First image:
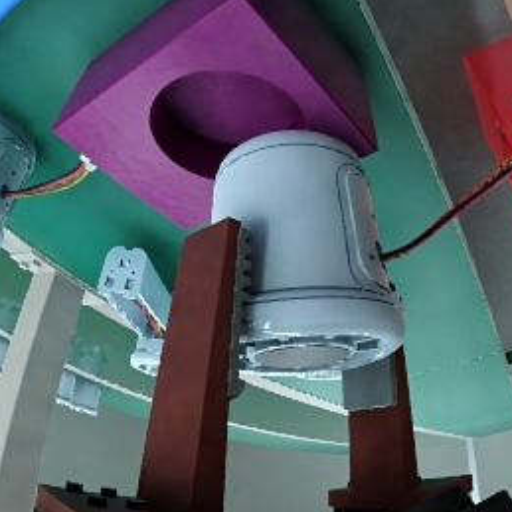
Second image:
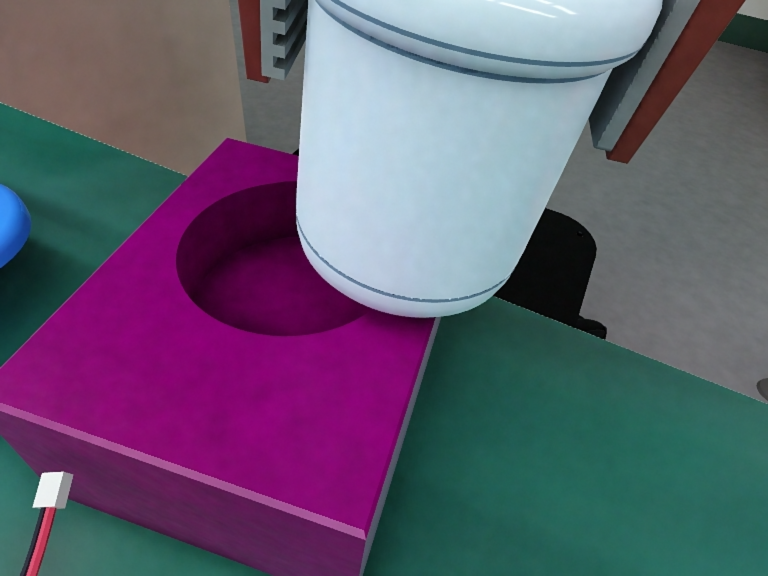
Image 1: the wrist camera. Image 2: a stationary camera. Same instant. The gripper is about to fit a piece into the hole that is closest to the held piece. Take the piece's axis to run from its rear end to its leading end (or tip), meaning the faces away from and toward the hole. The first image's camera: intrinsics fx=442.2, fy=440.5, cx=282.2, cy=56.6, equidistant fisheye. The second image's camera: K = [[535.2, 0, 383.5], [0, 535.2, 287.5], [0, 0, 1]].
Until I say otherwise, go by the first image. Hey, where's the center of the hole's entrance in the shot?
(226, 132)
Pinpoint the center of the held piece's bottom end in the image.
(289, 174)
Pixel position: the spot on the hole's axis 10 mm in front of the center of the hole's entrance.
(223, 155)
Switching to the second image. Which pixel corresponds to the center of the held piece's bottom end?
(404, 242)
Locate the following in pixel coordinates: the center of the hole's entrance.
(292, 247)
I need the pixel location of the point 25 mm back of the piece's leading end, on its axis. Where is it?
(428, 150)
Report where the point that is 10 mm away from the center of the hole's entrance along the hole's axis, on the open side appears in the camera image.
(291, 214)
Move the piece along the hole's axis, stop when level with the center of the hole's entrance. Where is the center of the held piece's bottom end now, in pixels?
(402, 255)
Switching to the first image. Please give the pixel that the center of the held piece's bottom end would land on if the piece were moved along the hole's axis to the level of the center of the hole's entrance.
(290, 165)
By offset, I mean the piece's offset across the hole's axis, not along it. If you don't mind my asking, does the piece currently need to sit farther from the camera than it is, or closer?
closer
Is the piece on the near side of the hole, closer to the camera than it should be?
No
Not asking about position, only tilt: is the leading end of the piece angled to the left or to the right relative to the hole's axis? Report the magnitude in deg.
Left, 4.1 degrees
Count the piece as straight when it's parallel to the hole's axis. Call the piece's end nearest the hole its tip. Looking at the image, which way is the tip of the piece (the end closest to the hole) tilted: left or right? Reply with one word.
left
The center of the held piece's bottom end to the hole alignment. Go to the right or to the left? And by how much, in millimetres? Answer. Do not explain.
Left, 22.2 mm
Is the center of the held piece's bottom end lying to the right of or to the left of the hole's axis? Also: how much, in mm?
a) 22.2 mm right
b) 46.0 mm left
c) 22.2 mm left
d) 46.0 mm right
a
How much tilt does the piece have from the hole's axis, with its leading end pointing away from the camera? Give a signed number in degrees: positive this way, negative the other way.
-2.0
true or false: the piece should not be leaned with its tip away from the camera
false
